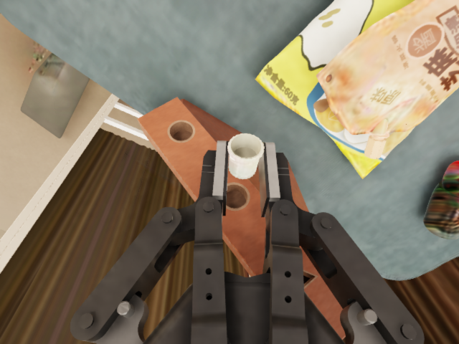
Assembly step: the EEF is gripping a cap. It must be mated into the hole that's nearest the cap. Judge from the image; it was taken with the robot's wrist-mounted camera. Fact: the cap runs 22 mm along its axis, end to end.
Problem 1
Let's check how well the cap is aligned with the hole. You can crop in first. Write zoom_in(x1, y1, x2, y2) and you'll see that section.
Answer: zoom_in(200, 130, 300, 230)
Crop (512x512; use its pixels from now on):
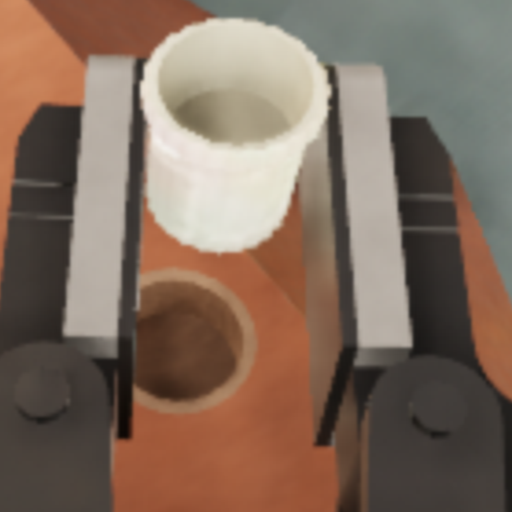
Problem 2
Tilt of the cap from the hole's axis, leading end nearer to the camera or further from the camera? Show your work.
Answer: Leading end at (216, 202)
20 mm back along its center line: (228, 92)
If it were straight, that would be at (227, 118)
The difference has a component of 26.4 px further from the camera
At about 8.16 px/mm, that's 26.4 / 8.16 = 3.2 mm
Its tail end leans asin(3.2 / 20) = 9° that way, so its leading end points nearer to the camera
Final answer: nearer
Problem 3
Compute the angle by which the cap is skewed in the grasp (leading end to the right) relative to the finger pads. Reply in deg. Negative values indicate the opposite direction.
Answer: 0
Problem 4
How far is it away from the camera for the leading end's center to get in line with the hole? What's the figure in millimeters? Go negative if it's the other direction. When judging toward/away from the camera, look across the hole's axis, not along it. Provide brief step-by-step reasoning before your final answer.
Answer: Leading end at (216, 202), hole at (176, 339)
Gap along the axis ≈ 34.9 mm
Pushed straight in, it lands at (201, 313)
Its miss has a component of 28.4 px further from the camera
Scale that way ≈ 6.69 px/mm
Offset = 28.4 / 6.69 = 4.2 mm
Final answer: -4.2
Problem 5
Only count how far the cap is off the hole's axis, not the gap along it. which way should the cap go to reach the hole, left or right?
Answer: left
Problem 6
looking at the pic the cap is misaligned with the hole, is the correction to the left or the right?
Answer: to the left
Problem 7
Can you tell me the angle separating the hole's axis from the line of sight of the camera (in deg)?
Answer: 21 degrees
